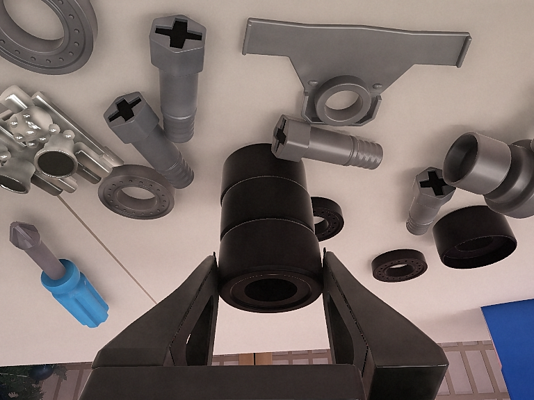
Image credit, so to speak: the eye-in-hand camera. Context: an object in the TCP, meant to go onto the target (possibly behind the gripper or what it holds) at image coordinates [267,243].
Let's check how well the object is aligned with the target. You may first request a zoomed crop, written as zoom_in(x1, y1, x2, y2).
zoom_in(210, 160, 370, 320)
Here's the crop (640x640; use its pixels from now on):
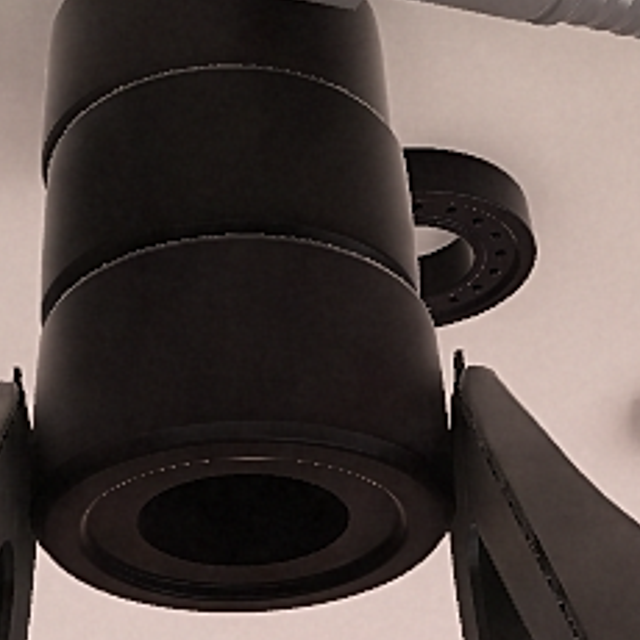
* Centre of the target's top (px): (230, 335)
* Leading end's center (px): (237, 345)
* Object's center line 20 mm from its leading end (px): (242, 506)
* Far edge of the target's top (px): (233, 421)
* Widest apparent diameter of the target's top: 373 px
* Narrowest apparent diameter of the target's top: 188 px
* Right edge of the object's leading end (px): (434, 339)
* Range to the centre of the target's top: 17.9 cm
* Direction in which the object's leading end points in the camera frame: [-0.02, -0.78, 0.62]
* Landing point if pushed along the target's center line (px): (236, 319)
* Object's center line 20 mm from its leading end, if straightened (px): (242, 509)

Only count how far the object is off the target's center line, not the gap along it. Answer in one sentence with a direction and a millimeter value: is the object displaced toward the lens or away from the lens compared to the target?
It is displaced 4 mm toward the lens.

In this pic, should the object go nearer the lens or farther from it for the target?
Farther

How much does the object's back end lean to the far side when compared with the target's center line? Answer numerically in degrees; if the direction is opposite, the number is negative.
-2

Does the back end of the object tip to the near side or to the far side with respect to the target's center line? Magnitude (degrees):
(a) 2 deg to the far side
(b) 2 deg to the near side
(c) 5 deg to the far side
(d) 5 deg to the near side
b
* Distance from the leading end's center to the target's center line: 4 mm
